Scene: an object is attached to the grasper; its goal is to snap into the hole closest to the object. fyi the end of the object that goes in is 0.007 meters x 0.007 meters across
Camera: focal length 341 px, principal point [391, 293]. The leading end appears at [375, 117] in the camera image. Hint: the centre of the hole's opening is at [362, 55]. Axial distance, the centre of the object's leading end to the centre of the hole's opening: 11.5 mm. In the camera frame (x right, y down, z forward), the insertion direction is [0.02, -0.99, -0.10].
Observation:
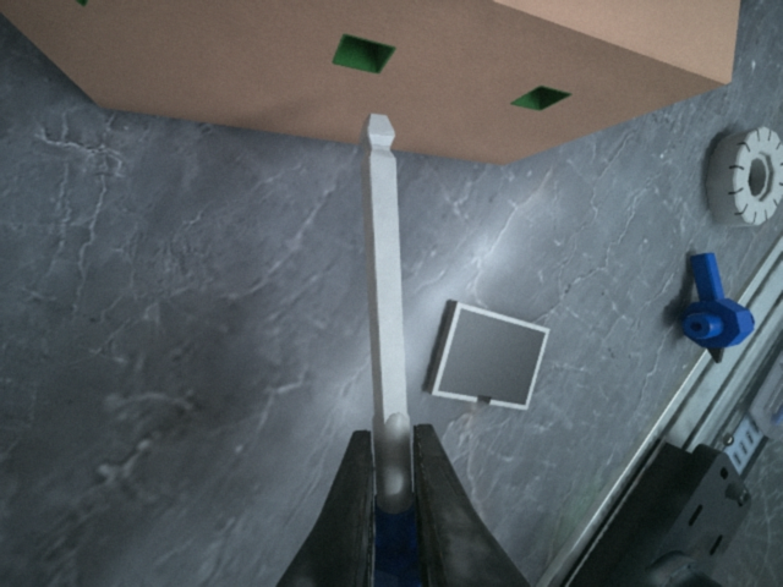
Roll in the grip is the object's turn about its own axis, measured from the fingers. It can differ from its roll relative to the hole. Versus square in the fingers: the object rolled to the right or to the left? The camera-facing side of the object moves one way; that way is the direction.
right
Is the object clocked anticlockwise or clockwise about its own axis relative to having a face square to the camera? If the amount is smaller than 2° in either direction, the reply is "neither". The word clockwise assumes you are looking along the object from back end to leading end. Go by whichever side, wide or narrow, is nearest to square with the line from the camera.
clockwise
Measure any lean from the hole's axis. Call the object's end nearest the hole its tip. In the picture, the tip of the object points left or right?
left
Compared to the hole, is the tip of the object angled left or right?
Left.
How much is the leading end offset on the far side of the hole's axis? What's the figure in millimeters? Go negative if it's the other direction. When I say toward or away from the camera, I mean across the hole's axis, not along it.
+4.5
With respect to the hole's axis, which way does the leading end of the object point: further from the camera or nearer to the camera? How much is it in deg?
further, 0.6°
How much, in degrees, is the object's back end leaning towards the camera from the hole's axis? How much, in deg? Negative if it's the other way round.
+0.6
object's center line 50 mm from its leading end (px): [385, 317]
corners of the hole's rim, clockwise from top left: [345, 35], [393, 48], [377, 72], [334, 62]
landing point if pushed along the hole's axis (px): [376, 67]
